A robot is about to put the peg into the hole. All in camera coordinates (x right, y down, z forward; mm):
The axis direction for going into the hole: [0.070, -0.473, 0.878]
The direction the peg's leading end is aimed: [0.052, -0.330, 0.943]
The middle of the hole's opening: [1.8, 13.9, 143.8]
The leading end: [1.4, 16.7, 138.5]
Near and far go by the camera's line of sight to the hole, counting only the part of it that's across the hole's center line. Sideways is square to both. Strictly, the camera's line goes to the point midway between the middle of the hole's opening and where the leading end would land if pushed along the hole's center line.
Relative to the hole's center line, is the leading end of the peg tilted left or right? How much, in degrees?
0°

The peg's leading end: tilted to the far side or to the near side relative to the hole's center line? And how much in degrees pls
9° to the far side

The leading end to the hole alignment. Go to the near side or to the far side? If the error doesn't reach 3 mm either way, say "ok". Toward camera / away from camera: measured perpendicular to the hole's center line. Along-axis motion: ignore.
ok
